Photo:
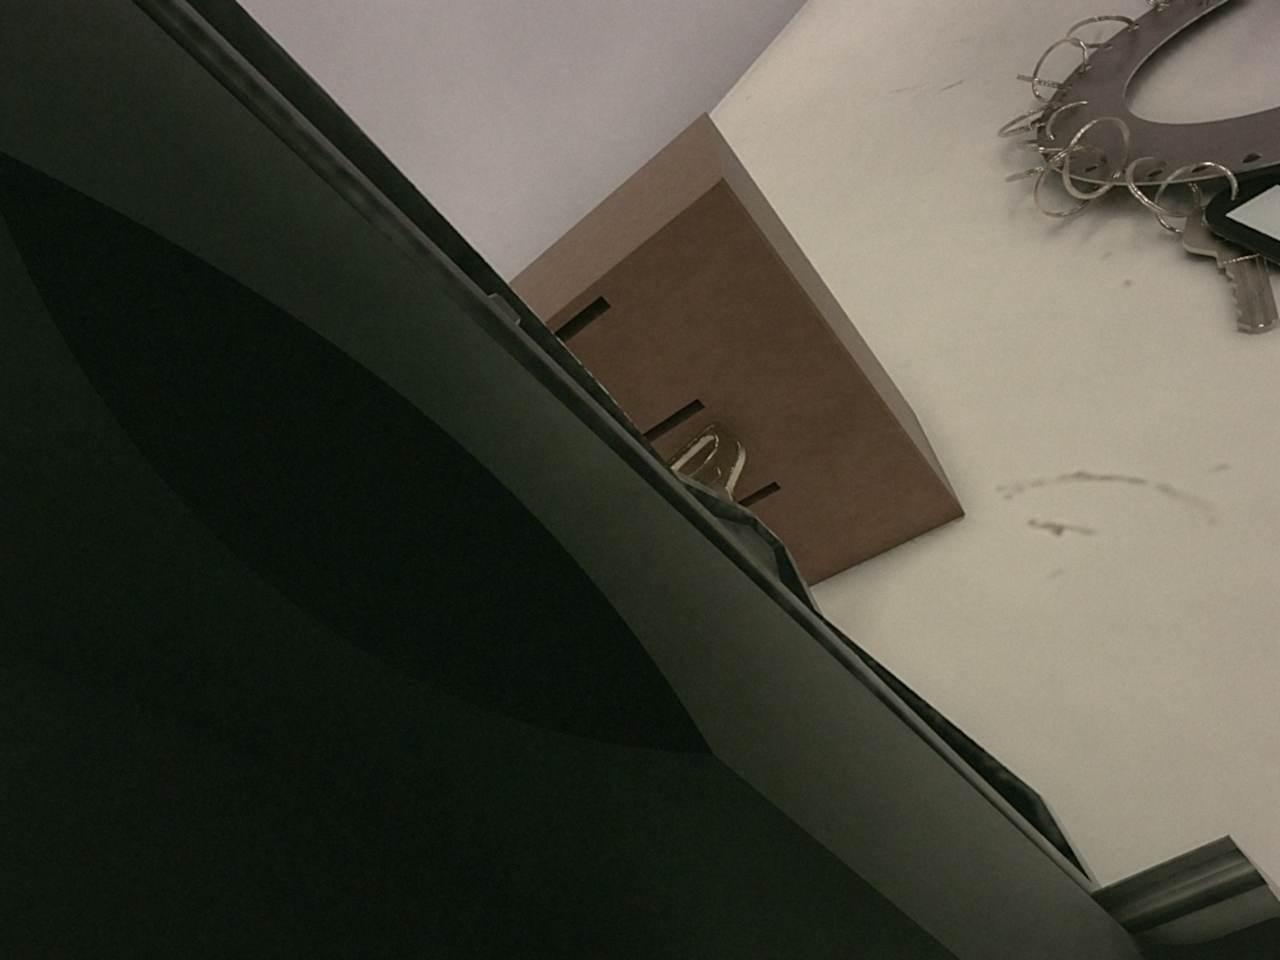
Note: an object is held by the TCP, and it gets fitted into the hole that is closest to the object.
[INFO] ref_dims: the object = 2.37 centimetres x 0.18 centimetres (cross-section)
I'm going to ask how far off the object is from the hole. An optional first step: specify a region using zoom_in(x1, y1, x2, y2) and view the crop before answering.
zoom_in(570, 290, 790, 510)
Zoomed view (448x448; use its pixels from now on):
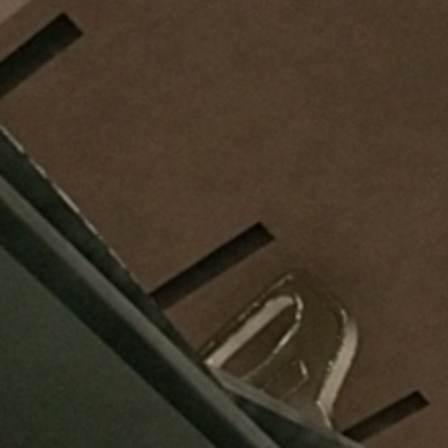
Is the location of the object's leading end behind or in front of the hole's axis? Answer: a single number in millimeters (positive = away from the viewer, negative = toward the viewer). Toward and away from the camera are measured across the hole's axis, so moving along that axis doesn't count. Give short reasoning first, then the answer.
Leading end at x=242, y=315, hole at x=185, y=283
Gap along the axis ≈ 9.2 mm
Pushed straight in, it lands at x=238, y=268
Its miss has a component of 12.0 px toward the viewer
Scale that way ≈ 6.52 px/mm
Offset = 12.0 / 6.52 = 1.8 mm
So: -1.8
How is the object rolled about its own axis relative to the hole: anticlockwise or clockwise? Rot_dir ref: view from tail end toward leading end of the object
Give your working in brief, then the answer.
Across its leading end, its midline runs from x=187, y=365 to x=300, y=263
Matched to the hole, that would run from x=182, y=361 to x=305, y=268
So it's rolled about 6° anticlockwise
So: anticlockwise
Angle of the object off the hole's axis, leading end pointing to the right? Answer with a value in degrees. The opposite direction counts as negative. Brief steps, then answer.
Leading end at x=242, y=315
10 mm back along its center line: x=263, y=370
If it were straight, that would be at x=247, y=371
The difference has a component of 16.8 px to the right
At about 8.99 px/mm, that's 16.8 / 8.99 = 1.9 mm
Its tail end leans asin(1.9 / 10) = 11° that way, so its leading end points to the left
So: -11
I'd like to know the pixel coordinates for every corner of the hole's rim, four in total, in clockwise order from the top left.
x=98, y=326, x=259, y=220, x=276, y=238, x=115, y=341
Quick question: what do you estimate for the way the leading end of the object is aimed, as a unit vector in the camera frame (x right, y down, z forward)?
[-0.18, -0.65, 0.74]
